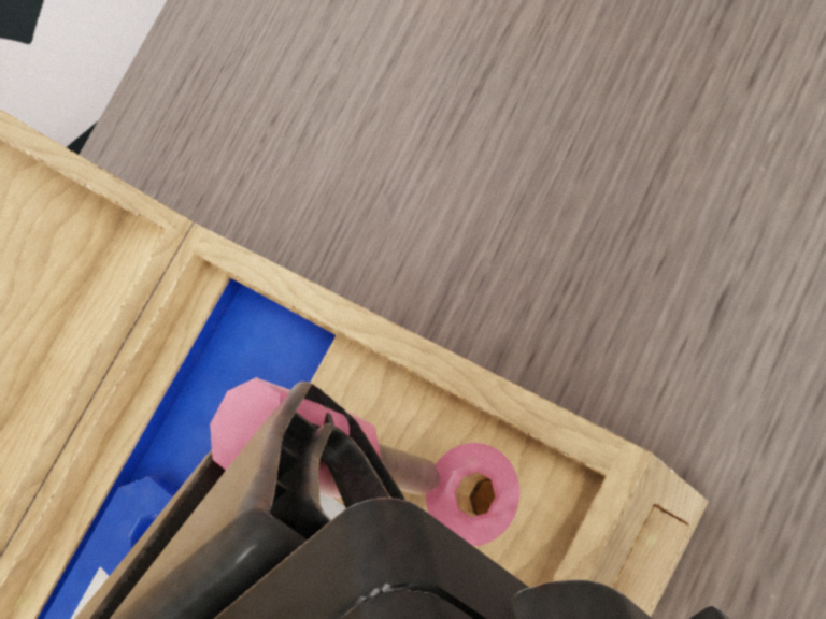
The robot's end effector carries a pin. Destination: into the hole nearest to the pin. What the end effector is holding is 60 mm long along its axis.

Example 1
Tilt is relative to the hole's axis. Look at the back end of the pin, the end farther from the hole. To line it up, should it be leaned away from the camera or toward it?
Toward it
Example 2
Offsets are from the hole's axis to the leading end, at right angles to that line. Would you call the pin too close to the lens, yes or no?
No
